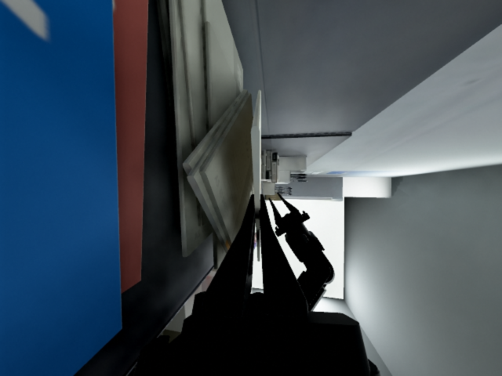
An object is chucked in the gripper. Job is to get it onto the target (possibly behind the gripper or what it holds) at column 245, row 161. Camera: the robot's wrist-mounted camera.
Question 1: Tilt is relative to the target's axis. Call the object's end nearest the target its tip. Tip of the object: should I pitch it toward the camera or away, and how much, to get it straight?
Away, 5°
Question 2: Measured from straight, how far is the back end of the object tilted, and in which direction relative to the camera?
5°, away from the camera
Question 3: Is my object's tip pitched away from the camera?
No.
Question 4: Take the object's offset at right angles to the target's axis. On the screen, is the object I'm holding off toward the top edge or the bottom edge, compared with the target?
top
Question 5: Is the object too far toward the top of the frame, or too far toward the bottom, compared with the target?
Too far toward the top
